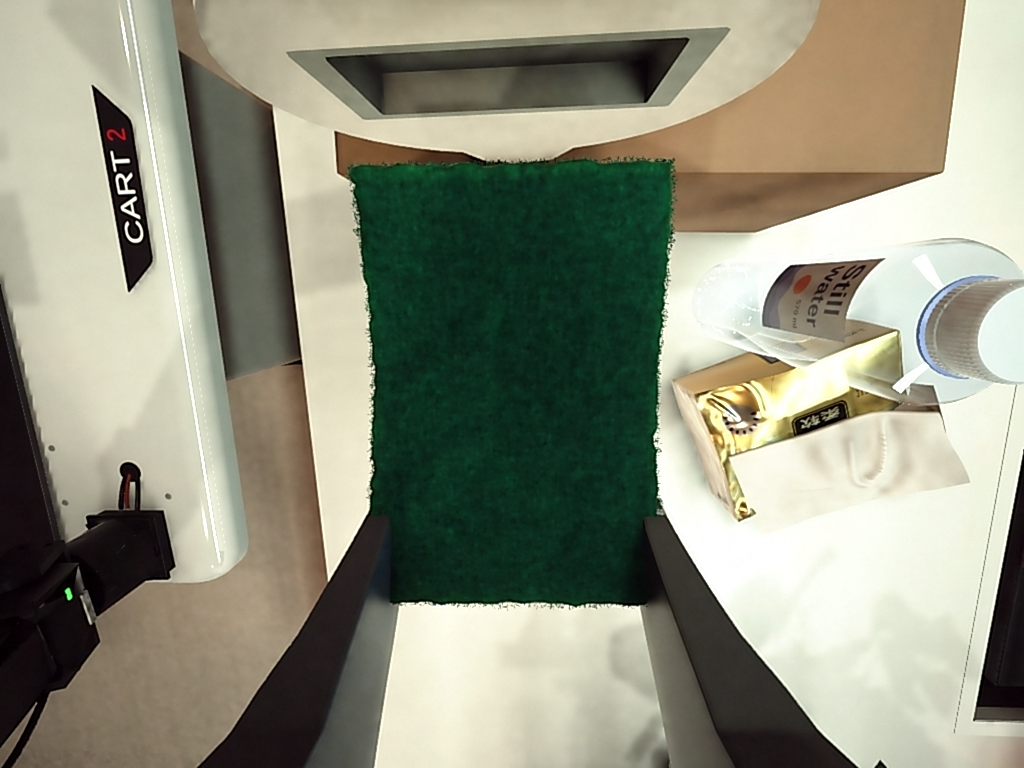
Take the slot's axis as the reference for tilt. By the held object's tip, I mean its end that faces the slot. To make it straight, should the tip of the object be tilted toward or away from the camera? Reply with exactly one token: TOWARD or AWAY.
TOWARD
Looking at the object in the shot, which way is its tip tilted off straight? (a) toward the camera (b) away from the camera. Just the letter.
b
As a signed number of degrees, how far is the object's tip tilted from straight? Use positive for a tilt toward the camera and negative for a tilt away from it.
-3.2°
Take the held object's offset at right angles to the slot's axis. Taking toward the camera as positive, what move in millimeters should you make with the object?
-5.4 mm
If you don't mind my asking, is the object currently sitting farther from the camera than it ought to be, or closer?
closer
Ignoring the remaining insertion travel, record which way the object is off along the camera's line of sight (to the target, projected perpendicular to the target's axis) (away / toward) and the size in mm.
Toward, 5.4 mm
